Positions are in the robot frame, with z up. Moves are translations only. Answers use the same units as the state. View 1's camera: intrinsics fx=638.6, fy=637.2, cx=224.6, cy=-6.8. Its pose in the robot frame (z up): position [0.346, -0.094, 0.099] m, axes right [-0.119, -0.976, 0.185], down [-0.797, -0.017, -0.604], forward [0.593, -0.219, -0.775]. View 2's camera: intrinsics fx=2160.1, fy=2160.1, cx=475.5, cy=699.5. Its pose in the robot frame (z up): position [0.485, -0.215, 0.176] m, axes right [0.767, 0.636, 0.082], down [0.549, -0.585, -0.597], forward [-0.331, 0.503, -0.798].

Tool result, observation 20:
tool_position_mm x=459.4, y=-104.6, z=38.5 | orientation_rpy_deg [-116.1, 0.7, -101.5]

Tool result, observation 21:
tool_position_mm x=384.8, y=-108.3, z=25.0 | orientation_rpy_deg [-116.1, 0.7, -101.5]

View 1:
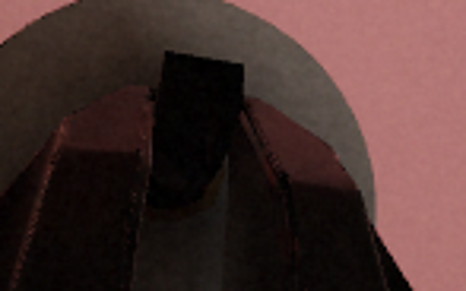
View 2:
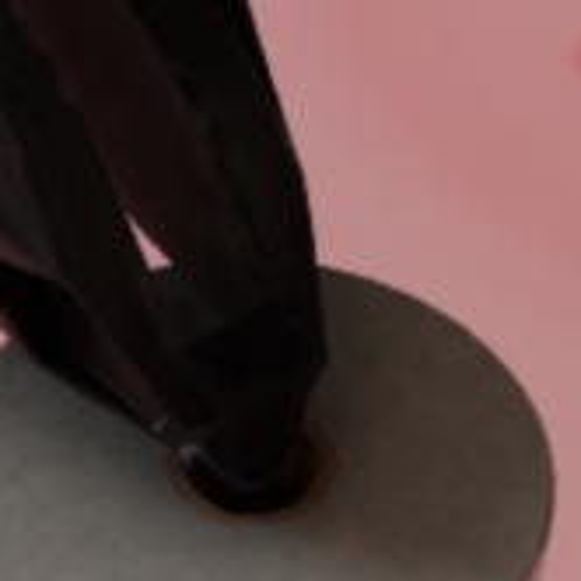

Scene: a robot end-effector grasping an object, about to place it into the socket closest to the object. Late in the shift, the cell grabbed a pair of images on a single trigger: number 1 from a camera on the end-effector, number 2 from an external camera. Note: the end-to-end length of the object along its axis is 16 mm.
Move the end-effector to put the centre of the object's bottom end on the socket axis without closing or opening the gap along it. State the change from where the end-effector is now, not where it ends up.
x=0.6, y=1.6, z=0.0

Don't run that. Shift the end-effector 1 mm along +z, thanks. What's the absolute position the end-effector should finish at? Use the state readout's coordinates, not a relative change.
x=384.8, y=-108.3, z=26.0

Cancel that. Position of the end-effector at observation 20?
x=459.4, y=-104.6, z=38.5
